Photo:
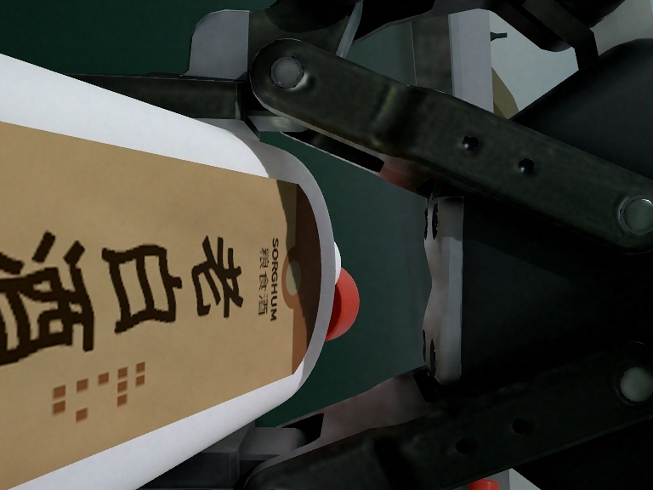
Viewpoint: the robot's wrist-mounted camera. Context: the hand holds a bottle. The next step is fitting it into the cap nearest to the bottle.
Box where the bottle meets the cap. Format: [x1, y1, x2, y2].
[140, 130, 460, 450]
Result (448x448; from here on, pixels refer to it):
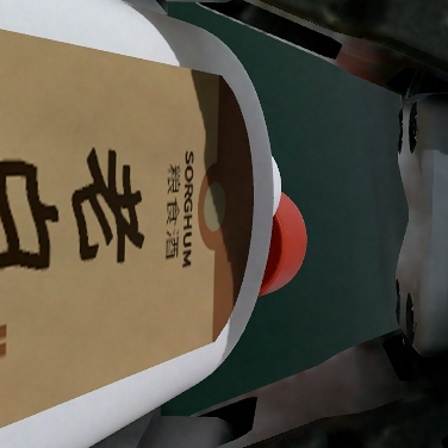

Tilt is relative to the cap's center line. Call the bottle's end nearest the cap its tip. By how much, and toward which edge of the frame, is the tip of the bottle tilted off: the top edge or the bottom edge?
2° toward the top edge

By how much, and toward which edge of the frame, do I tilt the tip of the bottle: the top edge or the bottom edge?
2° toward the bottom edge

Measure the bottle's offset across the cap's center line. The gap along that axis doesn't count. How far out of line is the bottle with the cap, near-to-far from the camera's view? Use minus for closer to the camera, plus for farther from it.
-7 mm

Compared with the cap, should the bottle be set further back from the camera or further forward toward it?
Further back

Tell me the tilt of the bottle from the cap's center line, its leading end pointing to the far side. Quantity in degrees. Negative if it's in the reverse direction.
+2

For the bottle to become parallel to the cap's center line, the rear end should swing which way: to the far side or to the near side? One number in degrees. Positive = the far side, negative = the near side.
+2

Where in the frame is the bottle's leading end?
[233, 186]

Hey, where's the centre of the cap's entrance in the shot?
[228, 242]

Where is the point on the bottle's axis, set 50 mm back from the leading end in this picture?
[125, 195]

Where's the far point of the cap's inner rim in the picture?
[178, 246]

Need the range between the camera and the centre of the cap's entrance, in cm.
21.1 cm

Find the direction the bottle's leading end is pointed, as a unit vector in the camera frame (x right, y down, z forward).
[0.34, 0.00, 0.94]

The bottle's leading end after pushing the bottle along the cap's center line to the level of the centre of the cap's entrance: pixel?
[250, 186]
